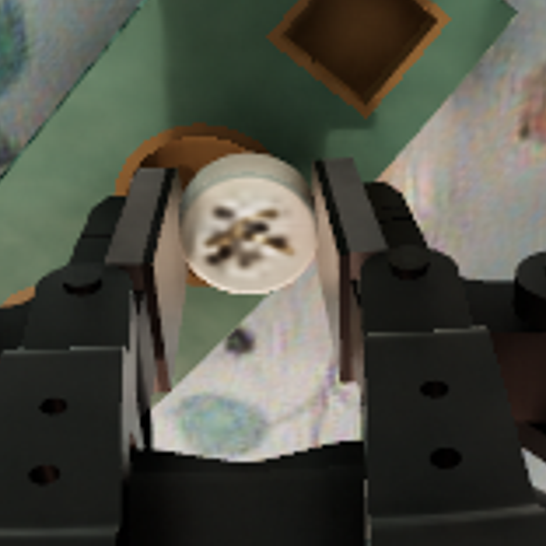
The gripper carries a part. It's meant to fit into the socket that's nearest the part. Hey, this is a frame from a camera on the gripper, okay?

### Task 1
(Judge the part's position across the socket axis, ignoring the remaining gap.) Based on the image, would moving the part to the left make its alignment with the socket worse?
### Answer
No
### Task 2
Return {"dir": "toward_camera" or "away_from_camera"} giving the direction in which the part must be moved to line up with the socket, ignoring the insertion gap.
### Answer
{"dir": "away_from_camera"}
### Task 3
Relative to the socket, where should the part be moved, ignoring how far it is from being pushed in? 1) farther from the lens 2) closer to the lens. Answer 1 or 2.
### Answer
1
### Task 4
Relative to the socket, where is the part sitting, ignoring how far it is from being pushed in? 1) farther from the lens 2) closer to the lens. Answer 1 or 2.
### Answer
2
